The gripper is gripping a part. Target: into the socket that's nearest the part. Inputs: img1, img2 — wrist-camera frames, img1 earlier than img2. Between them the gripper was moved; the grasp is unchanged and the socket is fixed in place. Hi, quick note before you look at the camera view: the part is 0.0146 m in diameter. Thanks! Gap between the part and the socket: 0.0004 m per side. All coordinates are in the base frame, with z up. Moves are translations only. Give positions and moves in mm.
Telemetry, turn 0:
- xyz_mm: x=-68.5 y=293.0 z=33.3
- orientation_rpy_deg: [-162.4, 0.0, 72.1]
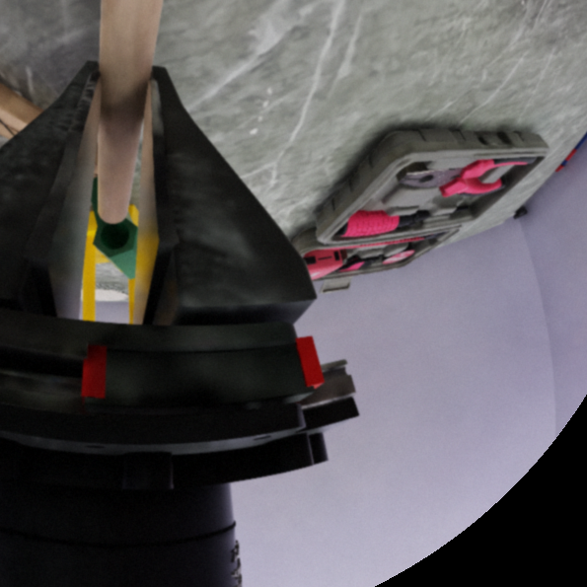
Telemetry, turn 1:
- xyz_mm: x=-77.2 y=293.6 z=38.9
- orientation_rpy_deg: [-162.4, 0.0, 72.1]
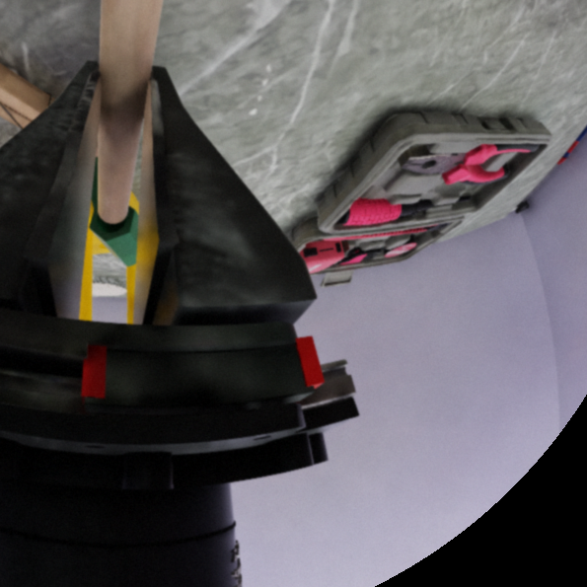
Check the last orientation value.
[-162.4, 0.0, 72.1]
